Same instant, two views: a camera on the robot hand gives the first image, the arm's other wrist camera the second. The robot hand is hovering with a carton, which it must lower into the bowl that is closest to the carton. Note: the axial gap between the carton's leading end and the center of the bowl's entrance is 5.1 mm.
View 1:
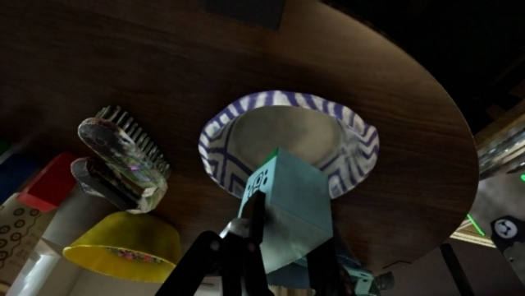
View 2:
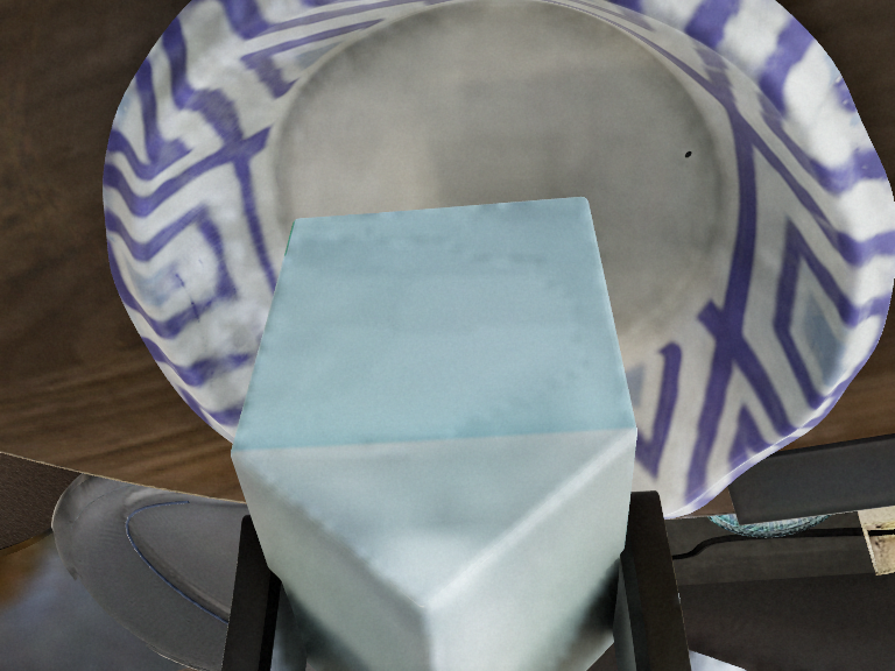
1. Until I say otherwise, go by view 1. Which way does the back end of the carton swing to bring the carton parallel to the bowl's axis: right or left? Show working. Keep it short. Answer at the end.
Leading end at (286, 175)
50 mm back along its center line: (280, 229)
If it were straight, that would be at (286, 231)
The difference has a component of 6.1 px left
At about 1.41 px/mm, that's 6.1 / 1.41 = 4.3 mm
Its back end leans asin(4.3 / 50) = 5° that way, so its leading end points right
Answer: Right
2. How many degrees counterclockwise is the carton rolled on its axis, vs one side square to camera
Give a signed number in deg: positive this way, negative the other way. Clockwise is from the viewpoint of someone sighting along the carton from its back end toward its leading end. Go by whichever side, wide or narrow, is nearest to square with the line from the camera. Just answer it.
-30
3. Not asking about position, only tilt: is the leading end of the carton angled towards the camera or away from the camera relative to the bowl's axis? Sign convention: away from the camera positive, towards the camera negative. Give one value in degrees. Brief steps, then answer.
If it were straight, the carton would be seen about 53° from end-on
It's seen about 49° from end-on
Its back end leans 53 - 49 = 4° towards the camera, so its leading end points away from the camera
Answer: 4
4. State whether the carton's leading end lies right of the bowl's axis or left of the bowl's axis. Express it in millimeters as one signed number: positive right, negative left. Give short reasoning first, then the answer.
Leading end at (286, 175), bowl at (285, 166)
Gap along the axis ≈ 5.1 mm
Pushed straight in, it lands at (286, 171)
Its miss has a component of 0.3 px right
Scale that way ≈ 1.14 px/mm
Offset = 0.3 / 1.14 = 0.3 mm
Answer: 0.3
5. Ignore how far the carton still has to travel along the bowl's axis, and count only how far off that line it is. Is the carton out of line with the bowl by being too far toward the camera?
No
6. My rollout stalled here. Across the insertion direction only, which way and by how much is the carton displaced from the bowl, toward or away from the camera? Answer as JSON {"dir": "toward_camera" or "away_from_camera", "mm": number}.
{"dir": "away_from_camera", "mm": 6.7}
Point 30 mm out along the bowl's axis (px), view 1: (286, 196)
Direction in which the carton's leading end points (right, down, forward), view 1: [0.16, -0.67, 0.73]
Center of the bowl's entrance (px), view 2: (477, 324)
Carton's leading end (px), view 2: (452, 319)
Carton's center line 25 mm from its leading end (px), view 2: (450, 415)
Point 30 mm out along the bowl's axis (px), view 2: (460, 437)
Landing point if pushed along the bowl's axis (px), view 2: (455, 302)
